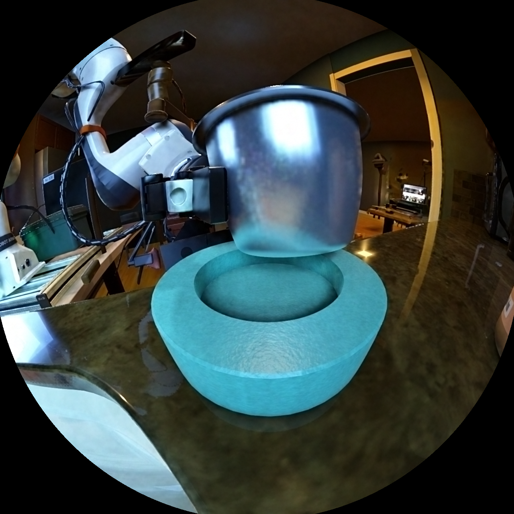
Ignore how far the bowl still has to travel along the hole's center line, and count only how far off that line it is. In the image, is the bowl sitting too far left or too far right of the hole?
Right

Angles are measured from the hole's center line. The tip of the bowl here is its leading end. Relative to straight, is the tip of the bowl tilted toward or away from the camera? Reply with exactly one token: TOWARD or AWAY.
TOWARD

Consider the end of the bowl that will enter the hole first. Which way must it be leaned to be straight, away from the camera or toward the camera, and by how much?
Away from the camera, 9°

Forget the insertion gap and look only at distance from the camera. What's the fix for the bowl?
Move it toward the camera.

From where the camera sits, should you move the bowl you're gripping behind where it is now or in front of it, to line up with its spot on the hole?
In front

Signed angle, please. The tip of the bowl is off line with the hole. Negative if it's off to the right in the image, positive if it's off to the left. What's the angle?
-5°

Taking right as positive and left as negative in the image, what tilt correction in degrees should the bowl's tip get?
-5°

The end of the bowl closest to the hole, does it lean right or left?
It leans right.
